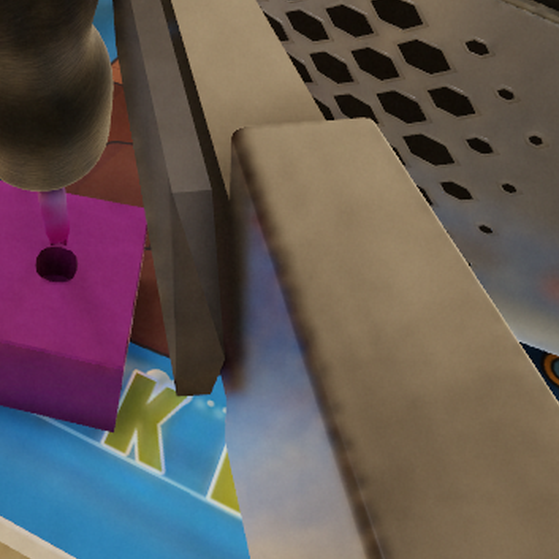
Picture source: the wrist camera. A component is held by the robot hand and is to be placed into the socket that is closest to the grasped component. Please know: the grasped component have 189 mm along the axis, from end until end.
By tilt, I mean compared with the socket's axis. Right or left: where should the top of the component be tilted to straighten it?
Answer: right

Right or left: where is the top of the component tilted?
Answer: left

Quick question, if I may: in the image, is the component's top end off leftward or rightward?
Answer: It is off 3° leftward.

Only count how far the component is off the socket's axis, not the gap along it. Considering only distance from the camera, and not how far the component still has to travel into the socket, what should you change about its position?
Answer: Move it closer to the camera

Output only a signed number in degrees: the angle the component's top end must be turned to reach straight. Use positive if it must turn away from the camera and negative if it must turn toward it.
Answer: 25

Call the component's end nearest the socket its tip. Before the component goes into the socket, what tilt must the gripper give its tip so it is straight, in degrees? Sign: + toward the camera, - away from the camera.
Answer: +25°
